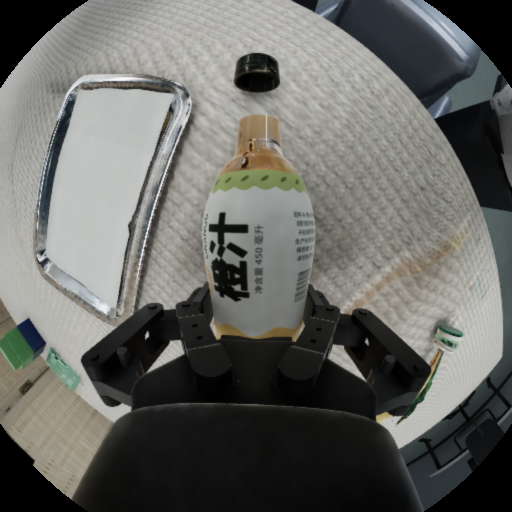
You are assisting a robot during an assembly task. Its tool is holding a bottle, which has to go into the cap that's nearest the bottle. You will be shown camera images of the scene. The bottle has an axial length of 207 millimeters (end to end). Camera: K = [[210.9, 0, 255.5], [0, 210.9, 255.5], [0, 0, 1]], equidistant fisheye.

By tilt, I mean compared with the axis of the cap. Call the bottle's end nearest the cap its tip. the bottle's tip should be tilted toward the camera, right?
yes

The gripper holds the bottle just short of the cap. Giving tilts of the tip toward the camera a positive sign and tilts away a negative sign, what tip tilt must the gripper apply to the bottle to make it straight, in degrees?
+4.4°

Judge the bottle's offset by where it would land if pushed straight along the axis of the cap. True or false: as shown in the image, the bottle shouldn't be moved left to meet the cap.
False

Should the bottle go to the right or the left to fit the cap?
It should go to the left.
